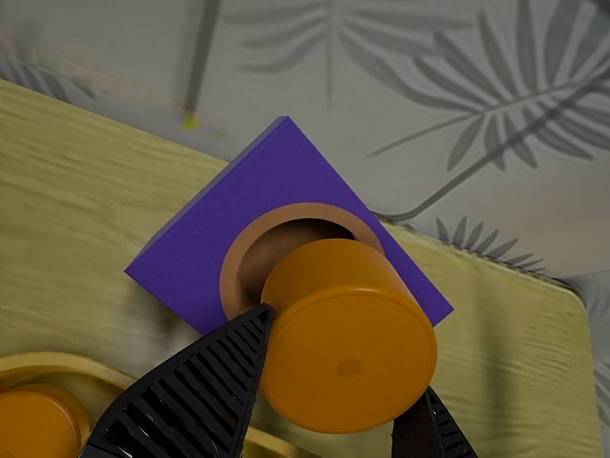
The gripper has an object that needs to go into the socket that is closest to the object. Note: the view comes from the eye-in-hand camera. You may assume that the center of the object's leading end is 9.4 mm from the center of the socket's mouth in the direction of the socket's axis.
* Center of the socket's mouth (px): (306, 285)
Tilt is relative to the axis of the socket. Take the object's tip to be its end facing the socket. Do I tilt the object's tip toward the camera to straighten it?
No.
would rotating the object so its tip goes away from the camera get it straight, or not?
yes
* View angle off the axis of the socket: 26.7°
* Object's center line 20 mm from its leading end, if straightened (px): (343, 329)
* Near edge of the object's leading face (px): (308, 241)
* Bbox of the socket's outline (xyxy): [235, 218, 373, 346]
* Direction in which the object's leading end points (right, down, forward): [-0.08, -0.35, 0.93]
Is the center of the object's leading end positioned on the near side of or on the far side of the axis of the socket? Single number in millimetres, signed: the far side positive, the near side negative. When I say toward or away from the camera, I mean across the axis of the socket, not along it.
6
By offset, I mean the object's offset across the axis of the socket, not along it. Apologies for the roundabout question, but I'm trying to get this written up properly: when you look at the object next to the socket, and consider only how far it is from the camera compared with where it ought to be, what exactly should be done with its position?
Move it closer to the camera
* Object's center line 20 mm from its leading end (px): (339, 333)
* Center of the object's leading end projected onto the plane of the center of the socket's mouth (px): (326, 290)
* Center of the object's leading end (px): (331, 301)
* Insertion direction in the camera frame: [-0.14, -0.28, 0.95]
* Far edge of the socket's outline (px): (328, 341)
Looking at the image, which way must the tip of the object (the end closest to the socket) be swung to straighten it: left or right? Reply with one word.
left
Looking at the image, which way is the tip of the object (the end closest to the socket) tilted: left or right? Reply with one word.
right
